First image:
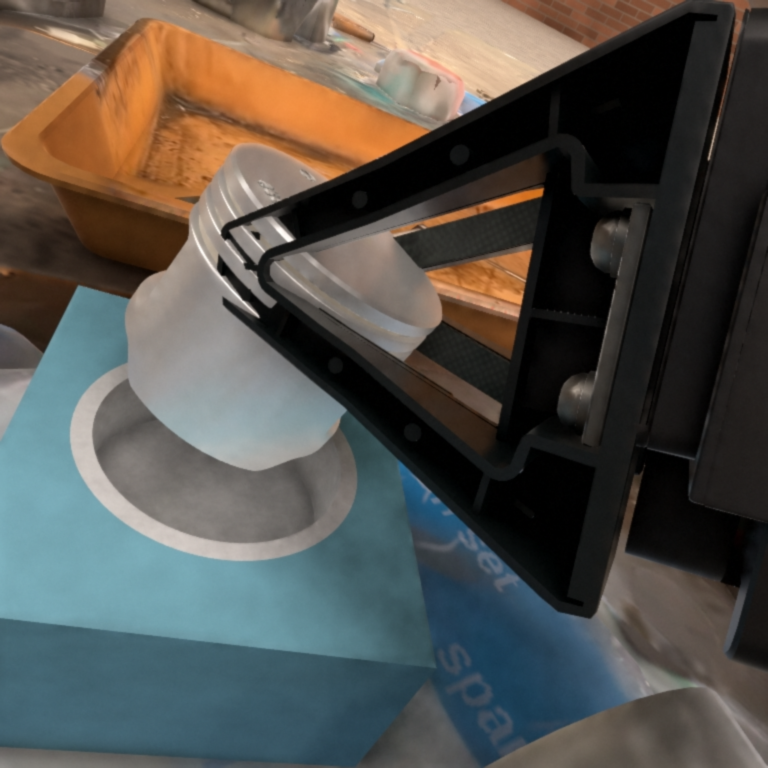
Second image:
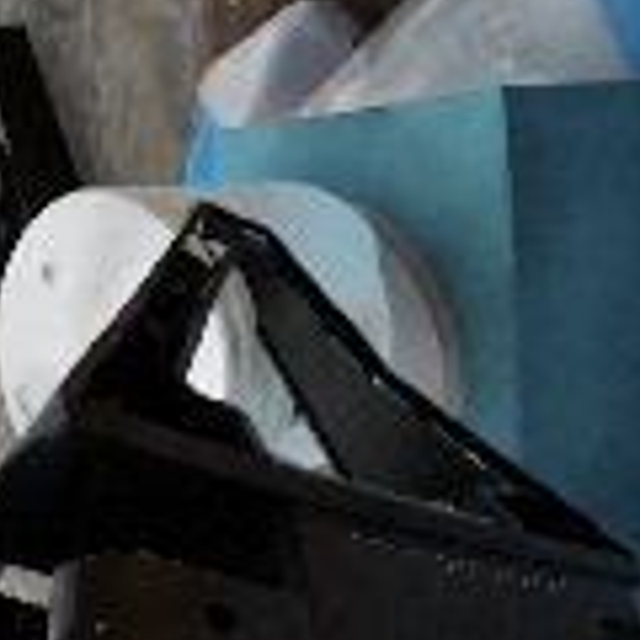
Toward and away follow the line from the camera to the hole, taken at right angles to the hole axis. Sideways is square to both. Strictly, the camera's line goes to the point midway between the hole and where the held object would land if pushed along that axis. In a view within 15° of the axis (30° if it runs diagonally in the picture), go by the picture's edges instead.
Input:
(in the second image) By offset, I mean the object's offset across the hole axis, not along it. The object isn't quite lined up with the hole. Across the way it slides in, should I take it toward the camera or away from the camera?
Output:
toward

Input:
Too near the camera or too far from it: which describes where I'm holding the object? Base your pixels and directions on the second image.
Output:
Too far from it.

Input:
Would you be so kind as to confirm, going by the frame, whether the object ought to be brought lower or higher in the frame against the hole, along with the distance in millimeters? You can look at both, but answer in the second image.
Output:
Lower, 10 mm

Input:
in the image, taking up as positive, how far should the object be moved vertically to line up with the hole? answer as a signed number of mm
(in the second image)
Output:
-10 mm

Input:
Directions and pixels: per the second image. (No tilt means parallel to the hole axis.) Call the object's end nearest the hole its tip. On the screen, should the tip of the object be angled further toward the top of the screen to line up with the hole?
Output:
No

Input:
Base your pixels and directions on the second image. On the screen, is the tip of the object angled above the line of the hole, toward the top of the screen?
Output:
Yes

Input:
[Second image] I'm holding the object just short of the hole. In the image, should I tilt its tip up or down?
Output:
Down

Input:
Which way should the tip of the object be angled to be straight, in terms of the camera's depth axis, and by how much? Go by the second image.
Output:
Toward the camera, 17°

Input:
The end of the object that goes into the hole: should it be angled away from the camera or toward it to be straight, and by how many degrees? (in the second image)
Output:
Toward the camera, 17°
